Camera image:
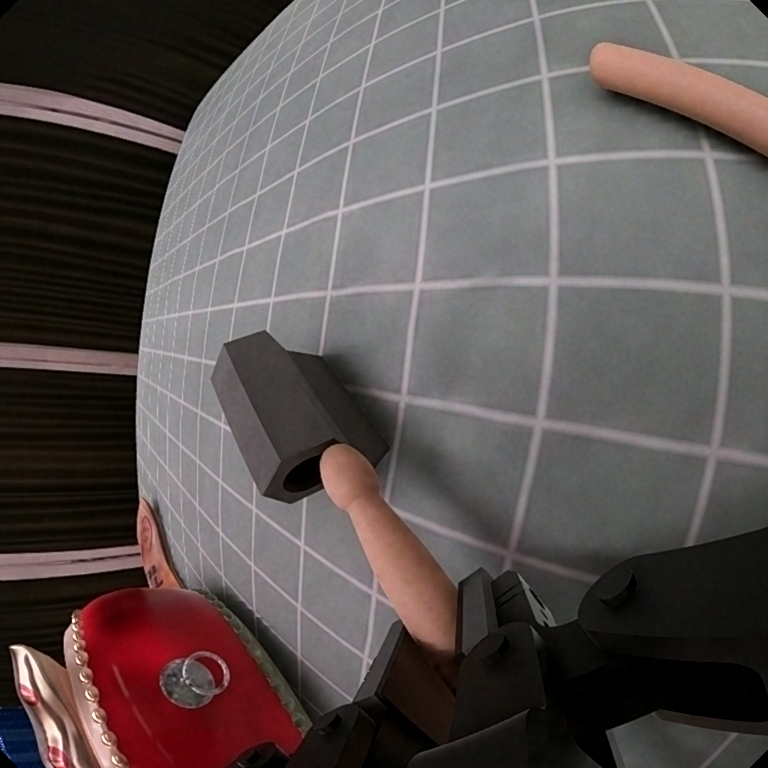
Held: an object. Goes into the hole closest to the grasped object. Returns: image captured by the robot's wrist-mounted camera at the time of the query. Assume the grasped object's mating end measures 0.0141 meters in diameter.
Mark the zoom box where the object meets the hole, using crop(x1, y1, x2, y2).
crop(240, 360, 510, 630)
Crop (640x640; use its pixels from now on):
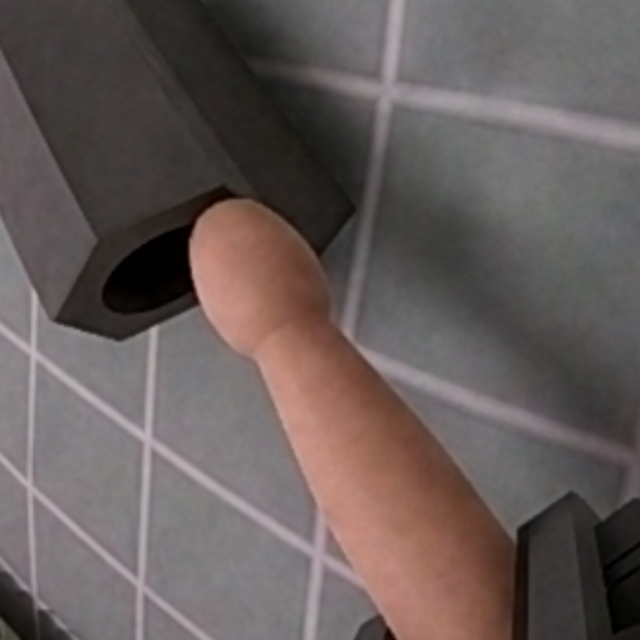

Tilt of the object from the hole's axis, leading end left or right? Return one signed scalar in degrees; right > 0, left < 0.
3

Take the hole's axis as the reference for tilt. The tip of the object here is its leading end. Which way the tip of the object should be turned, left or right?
It should be turned to the left.

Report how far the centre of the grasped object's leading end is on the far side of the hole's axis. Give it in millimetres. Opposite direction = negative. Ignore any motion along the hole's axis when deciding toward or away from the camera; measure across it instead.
-8

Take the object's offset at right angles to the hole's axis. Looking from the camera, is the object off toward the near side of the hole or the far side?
Near side

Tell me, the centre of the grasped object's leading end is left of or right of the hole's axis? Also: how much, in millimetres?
9 mm right

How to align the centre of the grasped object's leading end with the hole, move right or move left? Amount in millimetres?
9 mm left
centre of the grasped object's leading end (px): (218, 212)
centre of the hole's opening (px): (166, 270)
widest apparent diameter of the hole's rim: 142 px
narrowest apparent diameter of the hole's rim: 65 px
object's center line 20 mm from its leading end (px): (301, 352)
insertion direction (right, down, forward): [-0.55, -0.65, 0.52]
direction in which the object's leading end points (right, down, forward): [-0.51, -0.68, 0.53]
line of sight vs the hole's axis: 63°
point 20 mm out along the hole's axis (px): (247, 400)
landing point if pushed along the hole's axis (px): (213, 205)
